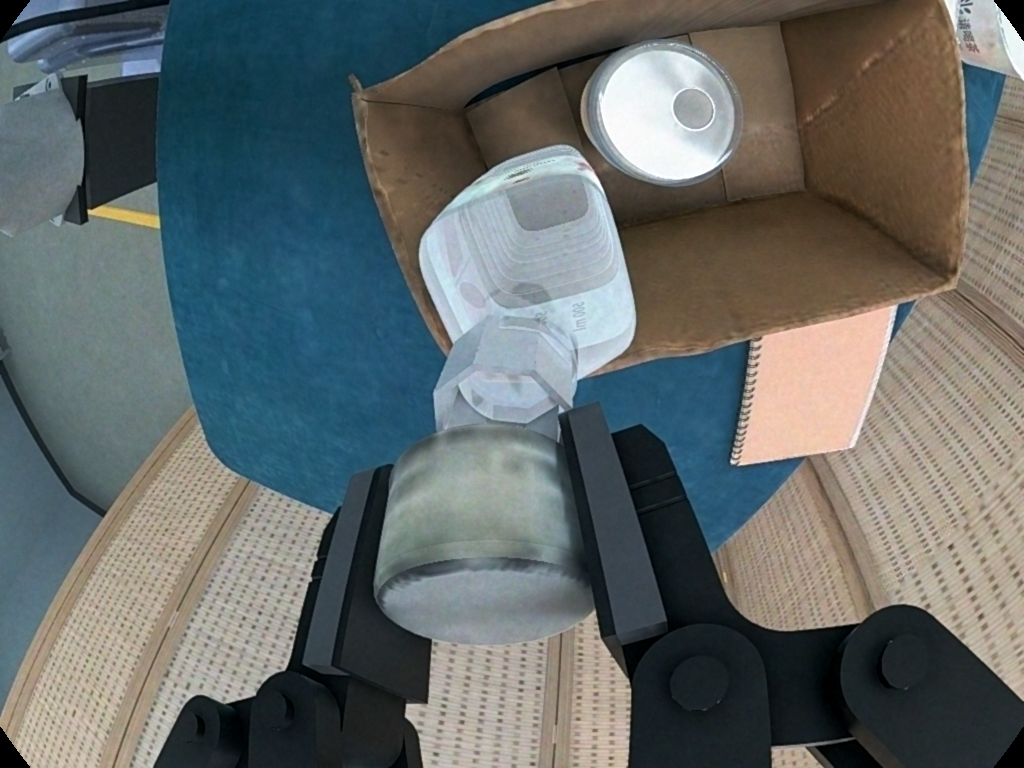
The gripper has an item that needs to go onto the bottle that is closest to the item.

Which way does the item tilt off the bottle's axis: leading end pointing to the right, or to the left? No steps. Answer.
Left
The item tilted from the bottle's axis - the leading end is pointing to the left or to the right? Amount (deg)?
8° left
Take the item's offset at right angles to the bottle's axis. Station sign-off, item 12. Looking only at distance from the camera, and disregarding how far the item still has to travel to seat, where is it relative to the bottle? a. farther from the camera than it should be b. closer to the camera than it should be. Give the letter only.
a
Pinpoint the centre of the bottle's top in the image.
[501, 422]
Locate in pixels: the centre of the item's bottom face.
[487, 495]
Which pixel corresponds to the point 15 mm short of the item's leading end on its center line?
[488, 575]
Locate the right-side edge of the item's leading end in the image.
[581, 499]
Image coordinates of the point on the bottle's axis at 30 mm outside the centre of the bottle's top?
[474, 569]
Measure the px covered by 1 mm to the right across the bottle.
5.5
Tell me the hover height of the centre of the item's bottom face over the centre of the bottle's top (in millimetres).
14
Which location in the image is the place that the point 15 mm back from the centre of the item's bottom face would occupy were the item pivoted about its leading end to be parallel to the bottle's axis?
[472, 574]
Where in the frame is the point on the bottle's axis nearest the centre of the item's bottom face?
[490, 478]
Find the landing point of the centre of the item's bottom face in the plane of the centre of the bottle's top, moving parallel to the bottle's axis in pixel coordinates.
[497, 439]
